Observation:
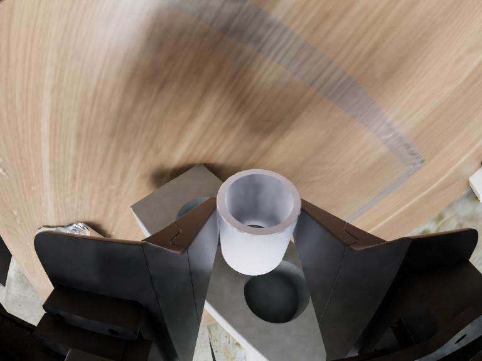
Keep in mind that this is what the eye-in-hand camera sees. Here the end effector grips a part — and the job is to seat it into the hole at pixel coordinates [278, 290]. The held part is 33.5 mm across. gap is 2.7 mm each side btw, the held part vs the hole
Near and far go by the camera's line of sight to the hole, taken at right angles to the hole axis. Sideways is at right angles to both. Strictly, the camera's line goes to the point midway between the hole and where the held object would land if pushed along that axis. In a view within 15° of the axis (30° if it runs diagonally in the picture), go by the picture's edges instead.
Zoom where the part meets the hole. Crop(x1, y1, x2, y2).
crop(140, 110, 370, 340)
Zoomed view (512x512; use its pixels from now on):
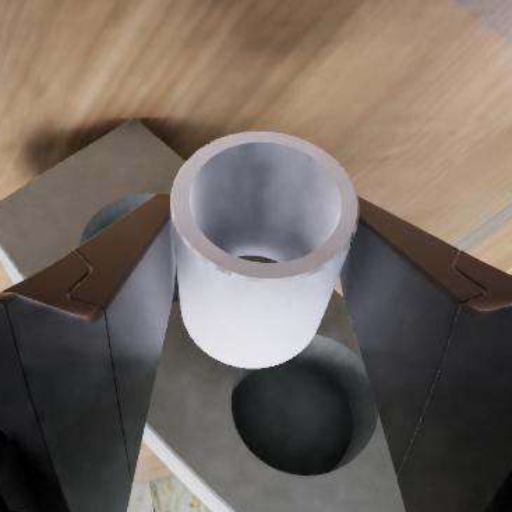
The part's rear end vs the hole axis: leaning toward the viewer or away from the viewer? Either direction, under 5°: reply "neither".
neither
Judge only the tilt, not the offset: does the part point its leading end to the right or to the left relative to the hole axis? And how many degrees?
right, 3.4°
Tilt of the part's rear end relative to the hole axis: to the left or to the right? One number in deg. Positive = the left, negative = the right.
+3.4
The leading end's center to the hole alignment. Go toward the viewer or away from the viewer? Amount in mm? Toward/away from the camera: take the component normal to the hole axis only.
toward, 10.2 mm
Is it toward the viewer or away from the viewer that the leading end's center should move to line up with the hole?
toward
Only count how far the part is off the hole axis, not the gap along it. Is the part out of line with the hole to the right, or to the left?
left
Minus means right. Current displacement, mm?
23.2 mm
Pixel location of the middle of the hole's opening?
[307, 402]
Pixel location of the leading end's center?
[251, 302]
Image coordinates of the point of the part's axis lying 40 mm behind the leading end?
[265, 199]
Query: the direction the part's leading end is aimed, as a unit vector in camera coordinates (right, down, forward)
[-0.02, 0.67, 0.74]
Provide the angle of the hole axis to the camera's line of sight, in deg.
18.9°
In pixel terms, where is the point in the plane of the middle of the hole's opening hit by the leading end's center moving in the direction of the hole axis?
[243, 332]
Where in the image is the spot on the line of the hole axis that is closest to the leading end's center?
[324, 381]
